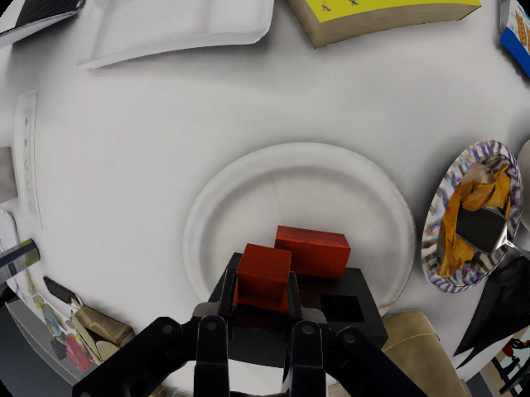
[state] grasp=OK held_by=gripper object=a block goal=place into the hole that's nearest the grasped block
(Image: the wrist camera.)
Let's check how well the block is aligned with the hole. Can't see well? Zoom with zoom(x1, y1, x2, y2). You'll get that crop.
zoom(190, 240, 300, 350)
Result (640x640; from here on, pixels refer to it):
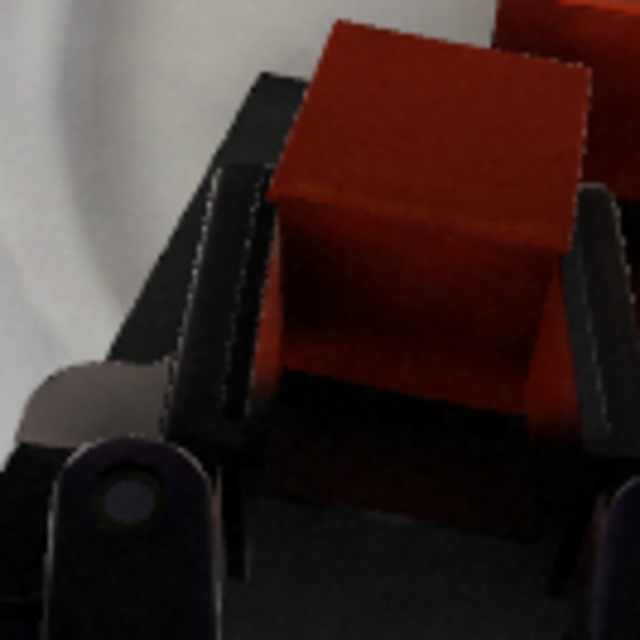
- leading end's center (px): (415, 299)
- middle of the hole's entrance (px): (394, 338)
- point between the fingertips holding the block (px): (408, 233)
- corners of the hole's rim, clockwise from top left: (298, 247), (528, 285), (508, 441), (241, 394)
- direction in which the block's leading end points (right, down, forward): [-0.11, 0.89, 0.45]
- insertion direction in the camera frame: [-0.10, 0.96, 0.27]
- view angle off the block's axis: 39°
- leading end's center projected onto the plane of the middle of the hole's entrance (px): (409, 348)
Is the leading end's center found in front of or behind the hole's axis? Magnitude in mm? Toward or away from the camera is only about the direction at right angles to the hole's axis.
in front, 2 mm
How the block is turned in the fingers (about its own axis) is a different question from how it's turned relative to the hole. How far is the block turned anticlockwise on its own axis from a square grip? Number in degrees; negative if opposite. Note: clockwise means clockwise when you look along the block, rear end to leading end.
-9
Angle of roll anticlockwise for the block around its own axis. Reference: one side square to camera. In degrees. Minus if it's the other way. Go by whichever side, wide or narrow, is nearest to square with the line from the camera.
-4
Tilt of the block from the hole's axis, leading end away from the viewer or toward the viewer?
away
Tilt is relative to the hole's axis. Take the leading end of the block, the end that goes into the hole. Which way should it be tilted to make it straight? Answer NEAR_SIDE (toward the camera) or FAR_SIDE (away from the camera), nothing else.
NEAR_SIDE
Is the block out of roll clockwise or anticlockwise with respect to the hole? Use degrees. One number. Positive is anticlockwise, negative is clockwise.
-1
